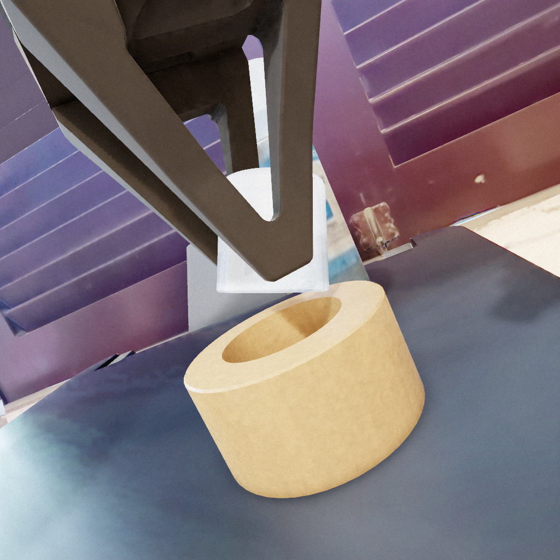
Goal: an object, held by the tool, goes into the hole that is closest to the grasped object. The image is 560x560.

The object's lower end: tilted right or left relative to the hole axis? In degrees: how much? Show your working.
Lower end at (273, 290)
30 mm back along its center line: (271, 196)
If it were straight, that would be at (232, 203)
The difference has a component of 39.9 px right
At about 3.21 px/mm, that's 39.9 / 3.21 = 12.4 mm
Its rear end leans asin(12.4 / 30) = 24° that way, so its lower end points left
Final answer: Left, 24 deg
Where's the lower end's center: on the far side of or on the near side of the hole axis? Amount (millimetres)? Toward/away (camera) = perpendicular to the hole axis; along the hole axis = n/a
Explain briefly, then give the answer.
Lower end at (273, 290), hole at (281, 326)
Gap along the axis ≈ 9.8 mm
Pushed straight in, it lands at (285, 318)
Its miss has a component of 5.9 px to the far side
Scale that way ≈ 0.85 px/mm
Offset = 5.9 / 0.85 = 6.9 mm
Final answer: Far side, 6.9 mm
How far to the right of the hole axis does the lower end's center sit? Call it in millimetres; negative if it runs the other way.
2.5
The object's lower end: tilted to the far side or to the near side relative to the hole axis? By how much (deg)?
Near side, 8 deg
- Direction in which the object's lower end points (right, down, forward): [0.01, 1.00, 0.01]
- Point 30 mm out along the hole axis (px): (238, 236)
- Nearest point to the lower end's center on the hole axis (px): (267, 298)
